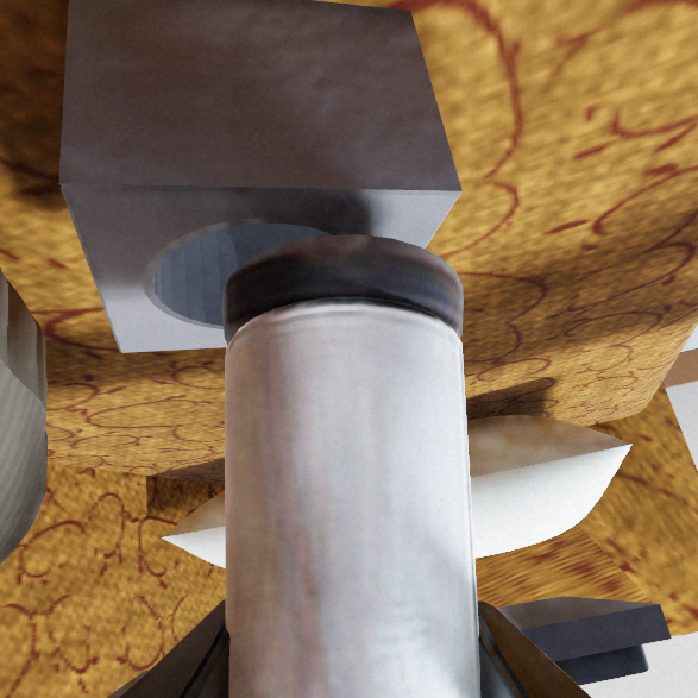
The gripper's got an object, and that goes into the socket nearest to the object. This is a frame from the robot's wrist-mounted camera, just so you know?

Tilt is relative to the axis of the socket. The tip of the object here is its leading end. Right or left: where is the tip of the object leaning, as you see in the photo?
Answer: right
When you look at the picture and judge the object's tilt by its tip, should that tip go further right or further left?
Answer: The tip should go further left.
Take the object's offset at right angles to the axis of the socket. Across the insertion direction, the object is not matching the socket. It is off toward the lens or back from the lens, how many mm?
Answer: Toward the lens, 18.0 mm.
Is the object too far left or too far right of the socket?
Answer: right
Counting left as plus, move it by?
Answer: 16.9 mm
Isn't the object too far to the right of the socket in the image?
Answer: Yes
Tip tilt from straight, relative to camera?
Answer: 5° away from the camera.
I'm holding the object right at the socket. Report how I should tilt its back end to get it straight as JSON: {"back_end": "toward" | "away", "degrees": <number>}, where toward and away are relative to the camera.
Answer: {"back_end": "away", "degrees": 5}
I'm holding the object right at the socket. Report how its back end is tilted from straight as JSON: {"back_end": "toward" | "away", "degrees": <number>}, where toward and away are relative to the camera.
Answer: {"back_end": "toward", "degrees": 5}
